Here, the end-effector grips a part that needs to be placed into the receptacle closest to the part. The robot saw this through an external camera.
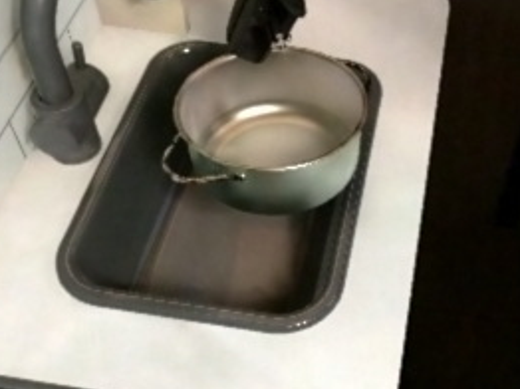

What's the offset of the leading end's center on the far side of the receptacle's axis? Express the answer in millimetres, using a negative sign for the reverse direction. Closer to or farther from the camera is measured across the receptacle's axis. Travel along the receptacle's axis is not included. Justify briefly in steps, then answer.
Leading end at x=277, y=163, receptacle at x=234, y=162
Gap along the axis ≈ 3.5 mm
Pushed straight in, it lands at x=277, y=167
Its miss has a component of 9.2 px closer to the camera
Scale that way ≈ 1.1 px/mm
Offset = 9.2 / 1.1 = 8.4 mm
Answer: -8.4
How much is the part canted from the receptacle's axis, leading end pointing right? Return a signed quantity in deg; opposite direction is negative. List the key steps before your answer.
Leading end at x=277, y=163
50 mm back along its center line: x=272, y=104
If it were straight, that would be at x=272, y=108
The difference has a component of 0.3 px left
At about 1.62 px/mm, that's 0.3 / 1.62 = 0.2 mm
Its top leans asin(0.2 / 50) = 0° that way
Answer: 0
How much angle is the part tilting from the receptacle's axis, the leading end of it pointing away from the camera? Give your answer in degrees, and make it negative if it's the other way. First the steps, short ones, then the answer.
If it were straight, the part would be seen about 43° from end-on
It's seen about 47° from end-on
Its top leans 47 - 43 = 4° farther from the camera, so its leading end points closer to the camera
Answer: -4
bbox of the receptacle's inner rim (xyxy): [54, 40, 375, 322]
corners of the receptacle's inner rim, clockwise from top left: x=169, y=40, x=375, y=68, x=320, y=322, x=54, y=281
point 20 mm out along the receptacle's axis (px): x=231, y=141
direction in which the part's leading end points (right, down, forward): [-0.02, 0.64, 0.77]
